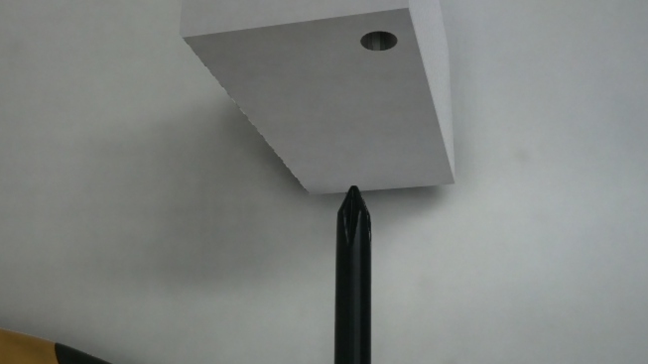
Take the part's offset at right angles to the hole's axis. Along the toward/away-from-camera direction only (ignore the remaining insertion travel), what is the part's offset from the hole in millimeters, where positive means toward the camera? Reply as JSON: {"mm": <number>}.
{"mm": 2.2}

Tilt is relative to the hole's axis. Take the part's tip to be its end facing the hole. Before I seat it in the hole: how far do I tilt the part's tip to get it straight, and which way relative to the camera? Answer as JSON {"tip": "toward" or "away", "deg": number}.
{"tip": "away", "deg": 3}

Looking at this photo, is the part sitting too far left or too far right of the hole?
It's sitting too far left.

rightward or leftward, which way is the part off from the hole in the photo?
leftward
